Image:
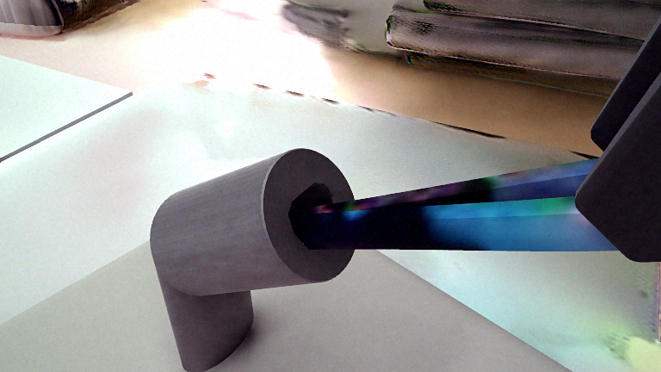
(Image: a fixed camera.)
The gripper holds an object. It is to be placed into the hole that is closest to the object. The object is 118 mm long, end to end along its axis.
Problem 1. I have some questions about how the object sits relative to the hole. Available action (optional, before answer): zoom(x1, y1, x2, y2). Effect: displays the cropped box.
zoom(250, 22, 600, 372)
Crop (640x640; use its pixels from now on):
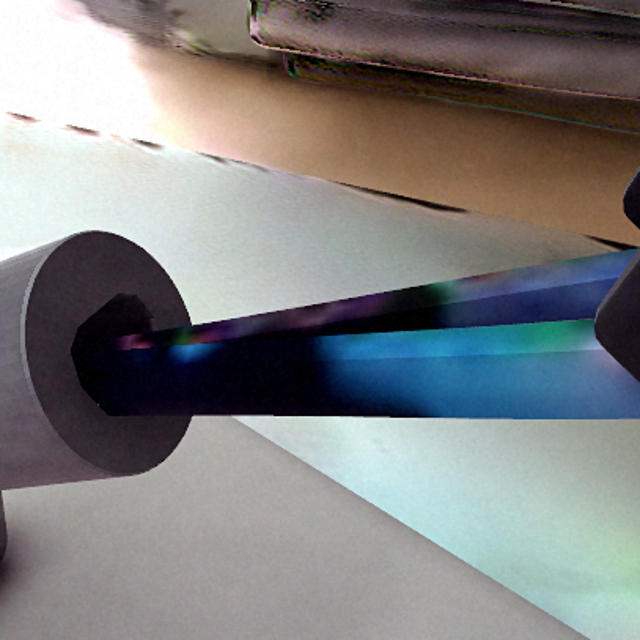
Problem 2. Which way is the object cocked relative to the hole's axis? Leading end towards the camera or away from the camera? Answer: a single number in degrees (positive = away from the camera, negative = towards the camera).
-2.6
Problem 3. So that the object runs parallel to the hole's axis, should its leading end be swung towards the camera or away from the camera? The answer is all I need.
Away
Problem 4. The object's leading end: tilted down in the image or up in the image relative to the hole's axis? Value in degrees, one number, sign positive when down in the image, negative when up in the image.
-5.0
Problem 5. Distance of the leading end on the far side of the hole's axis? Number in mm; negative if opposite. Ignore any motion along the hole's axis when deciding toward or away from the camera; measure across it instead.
-4
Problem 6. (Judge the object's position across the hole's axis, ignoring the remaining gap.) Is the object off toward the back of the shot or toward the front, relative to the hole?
Toward the front
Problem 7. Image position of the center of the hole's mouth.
x=119, y=350
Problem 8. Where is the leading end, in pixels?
x=115, y=377
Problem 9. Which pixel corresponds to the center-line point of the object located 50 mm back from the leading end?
x=433, y=346
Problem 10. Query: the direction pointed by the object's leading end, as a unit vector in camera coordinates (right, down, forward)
[-0.77, 0.12, 0.63]
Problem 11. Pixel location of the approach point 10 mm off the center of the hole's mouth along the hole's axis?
x=167, y=338
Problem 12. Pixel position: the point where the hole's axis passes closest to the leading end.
x=128, y=348
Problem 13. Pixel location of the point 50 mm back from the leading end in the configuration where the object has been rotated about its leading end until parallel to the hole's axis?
x=418, y=312
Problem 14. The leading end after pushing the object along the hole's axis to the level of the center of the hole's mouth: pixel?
x=106, y=378
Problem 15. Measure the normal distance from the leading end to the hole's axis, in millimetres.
6 mm
